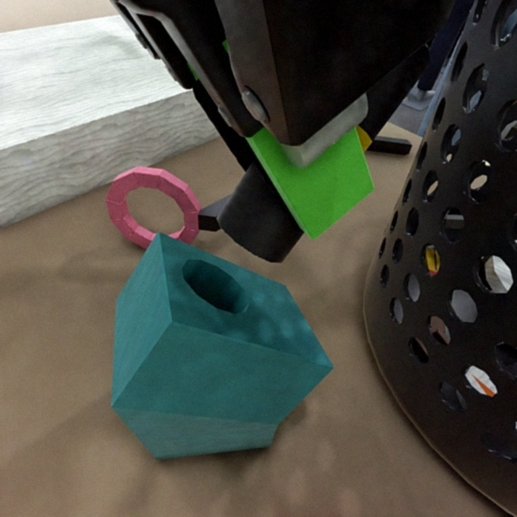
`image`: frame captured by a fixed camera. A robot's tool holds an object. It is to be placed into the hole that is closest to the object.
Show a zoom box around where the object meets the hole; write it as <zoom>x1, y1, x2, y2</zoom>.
<zoom>180, 160, 360, 340</zoom>
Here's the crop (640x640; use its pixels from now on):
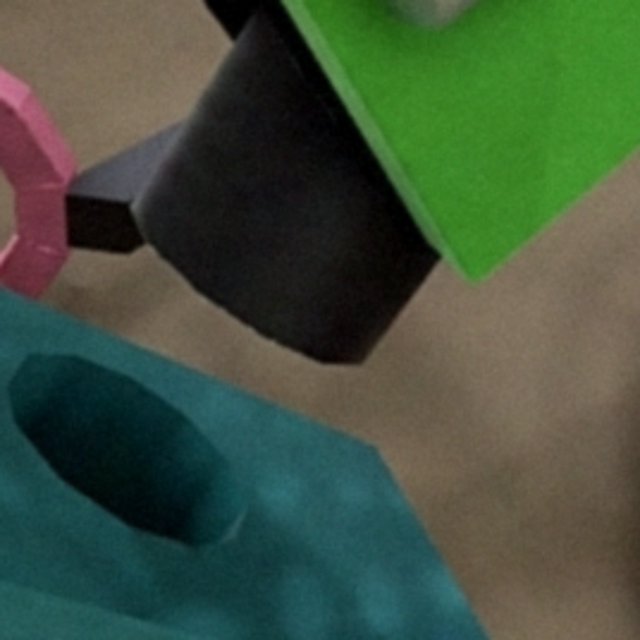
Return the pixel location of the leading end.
[250, 280]
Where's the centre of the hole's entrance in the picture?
[130, 443]
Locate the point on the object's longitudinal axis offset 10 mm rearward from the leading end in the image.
[309, 195]
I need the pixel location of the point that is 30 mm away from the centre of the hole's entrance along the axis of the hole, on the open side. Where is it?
[309, 197]
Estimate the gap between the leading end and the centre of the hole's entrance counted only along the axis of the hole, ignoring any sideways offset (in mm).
19 mm
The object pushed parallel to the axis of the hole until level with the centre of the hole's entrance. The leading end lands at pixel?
[142, 429]
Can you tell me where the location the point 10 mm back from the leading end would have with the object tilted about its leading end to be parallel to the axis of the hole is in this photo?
[311, 196]
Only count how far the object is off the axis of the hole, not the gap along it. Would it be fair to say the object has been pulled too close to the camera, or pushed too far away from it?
pushed
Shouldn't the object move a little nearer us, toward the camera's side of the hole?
Yes
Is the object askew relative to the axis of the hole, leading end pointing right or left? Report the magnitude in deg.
Right, 1°
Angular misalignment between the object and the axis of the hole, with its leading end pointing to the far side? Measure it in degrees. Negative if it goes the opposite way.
-1
